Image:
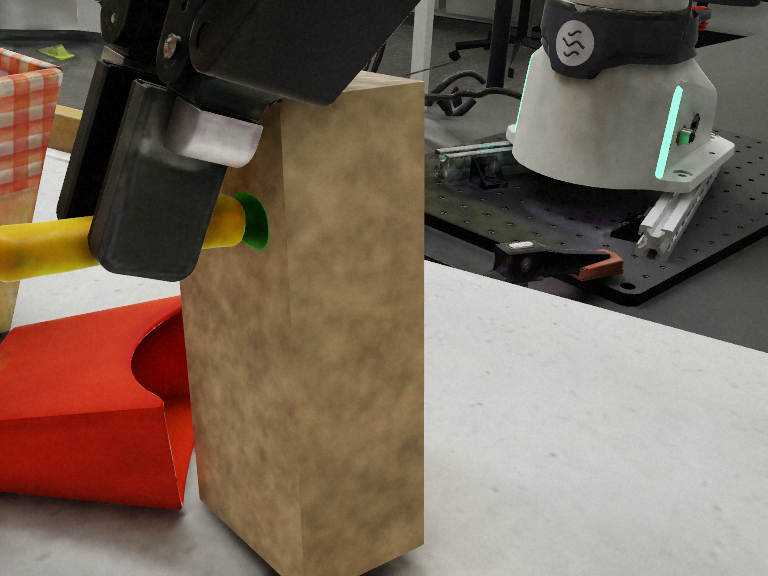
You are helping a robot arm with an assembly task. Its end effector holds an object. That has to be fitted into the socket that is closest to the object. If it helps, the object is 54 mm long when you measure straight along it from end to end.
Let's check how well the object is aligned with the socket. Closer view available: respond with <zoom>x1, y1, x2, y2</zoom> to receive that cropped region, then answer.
<zoom>50, 70, 350, 370</zoom>
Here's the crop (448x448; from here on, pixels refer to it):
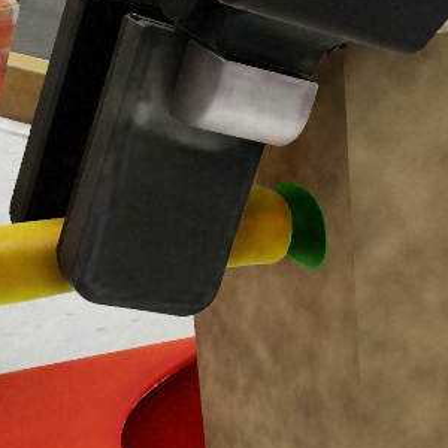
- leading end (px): (278, 220)
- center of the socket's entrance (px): (299, 225)
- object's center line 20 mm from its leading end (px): (153, 238)
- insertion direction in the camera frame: [0.80, -0.22, 0.56]
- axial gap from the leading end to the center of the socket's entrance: 2 mm
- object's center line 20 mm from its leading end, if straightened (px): (154, 245)
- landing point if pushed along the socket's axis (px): (291, 217)
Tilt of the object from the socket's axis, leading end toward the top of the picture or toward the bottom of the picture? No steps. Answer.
down
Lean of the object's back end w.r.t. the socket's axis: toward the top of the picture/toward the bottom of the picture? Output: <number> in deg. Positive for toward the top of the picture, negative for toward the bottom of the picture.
3
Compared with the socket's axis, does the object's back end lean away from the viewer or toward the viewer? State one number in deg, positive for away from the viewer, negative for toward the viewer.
-1
